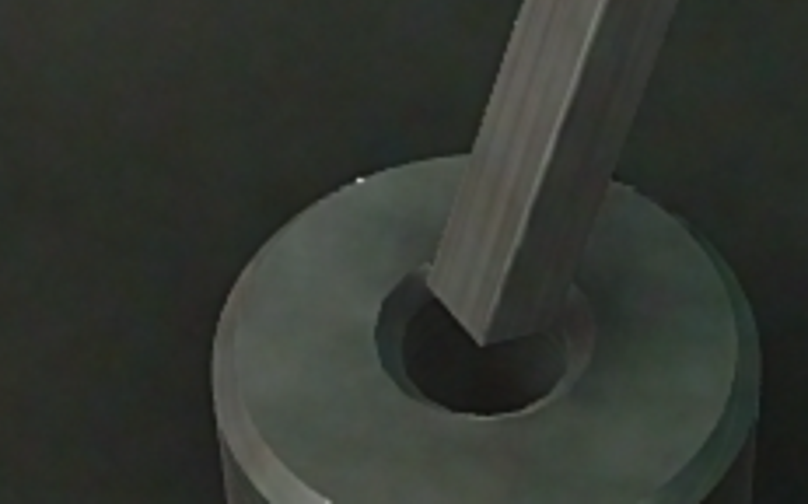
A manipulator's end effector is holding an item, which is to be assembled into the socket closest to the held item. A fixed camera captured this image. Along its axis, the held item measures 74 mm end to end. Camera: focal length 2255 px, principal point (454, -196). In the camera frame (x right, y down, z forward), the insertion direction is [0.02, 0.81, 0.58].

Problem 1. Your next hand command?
Swing the item's rear end 17.3° left and 10.5° closer to the camera, pivoting on its bottom. Move the item 2 mm farther from the camera. Then guide it straight in.
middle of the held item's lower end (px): (489, 309)
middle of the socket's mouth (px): (485, 331)
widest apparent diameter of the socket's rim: 207 px
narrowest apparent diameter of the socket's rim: 158 px
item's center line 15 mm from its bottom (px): (545, 152)
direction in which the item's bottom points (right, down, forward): [-0.27, 0.87, 0.41]
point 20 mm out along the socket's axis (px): (481, 149)
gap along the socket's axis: 5 mm
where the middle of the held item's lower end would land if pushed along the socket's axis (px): (490, 354)
